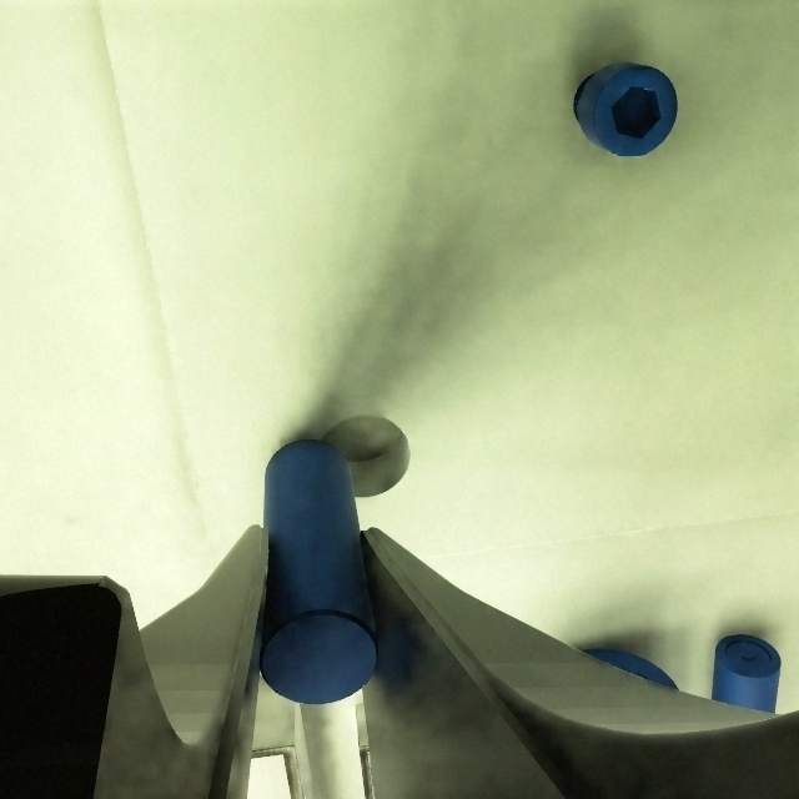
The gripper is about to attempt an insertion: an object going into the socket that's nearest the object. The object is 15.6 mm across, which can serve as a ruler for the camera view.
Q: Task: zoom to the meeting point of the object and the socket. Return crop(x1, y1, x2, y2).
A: crop(120, 310, 480, 670)
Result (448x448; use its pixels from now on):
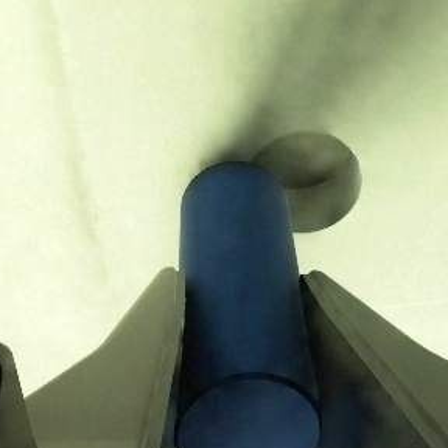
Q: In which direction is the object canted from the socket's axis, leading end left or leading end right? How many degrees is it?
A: Left, 1.2°
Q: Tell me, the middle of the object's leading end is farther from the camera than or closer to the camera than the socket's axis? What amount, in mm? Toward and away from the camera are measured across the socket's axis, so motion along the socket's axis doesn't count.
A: Farther, 2 mm
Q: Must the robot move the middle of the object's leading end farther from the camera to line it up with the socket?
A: No
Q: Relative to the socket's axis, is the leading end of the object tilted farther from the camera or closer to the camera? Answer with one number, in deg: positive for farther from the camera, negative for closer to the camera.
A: 1.1
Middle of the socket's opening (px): (303, 183)
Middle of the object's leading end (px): (234, 206)
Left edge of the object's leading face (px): (180, 212)
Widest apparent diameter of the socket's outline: 116 px
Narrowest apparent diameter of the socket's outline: 101 px
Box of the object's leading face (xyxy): [180, 159, 287, 252]
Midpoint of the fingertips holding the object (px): (233, 293)
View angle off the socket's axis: 29.2°
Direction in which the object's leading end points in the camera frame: [-0.13, -0.40, 0.91]
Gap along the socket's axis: 2 mm
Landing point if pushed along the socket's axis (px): (234, 201)
